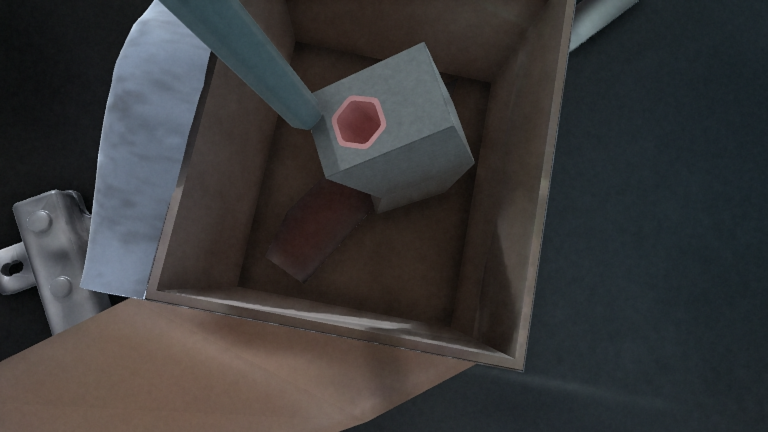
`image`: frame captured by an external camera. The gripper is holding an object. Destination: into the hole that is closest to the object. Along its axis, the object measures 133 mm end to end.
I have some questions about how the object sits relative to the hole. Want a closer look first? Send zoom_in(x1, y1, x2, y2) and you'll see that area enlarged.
zoom_in(200, 0, 410, 210)
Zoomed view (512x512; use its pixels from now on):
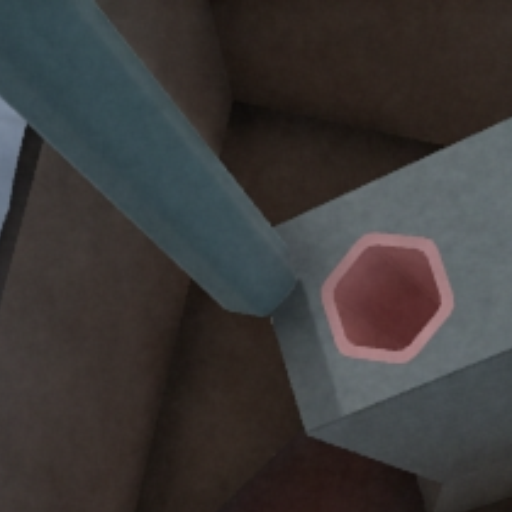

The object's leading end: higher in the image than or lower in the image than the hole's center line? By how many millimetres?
2.5 mm higher

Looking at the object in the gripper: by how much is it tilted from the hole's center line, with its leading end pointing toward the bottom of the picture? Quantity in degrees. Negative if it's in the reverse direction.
5

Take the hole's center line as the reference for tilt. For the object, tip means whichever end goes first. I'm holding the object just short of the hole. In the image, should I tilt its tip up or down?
Up

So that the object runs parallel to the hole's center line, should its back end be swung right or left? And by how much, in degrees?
6° left
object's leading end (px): [256, 278]
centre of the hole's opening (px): [386, 297]
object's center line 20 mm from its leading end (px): [172, 185]
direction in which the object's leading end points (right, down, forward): [0.18, 0.16, 0.97]
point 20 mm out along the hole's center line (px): [302, 232]
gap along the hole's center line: 2.0 mm
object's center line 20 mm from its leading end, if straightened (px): [147, 210]
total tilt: 8°
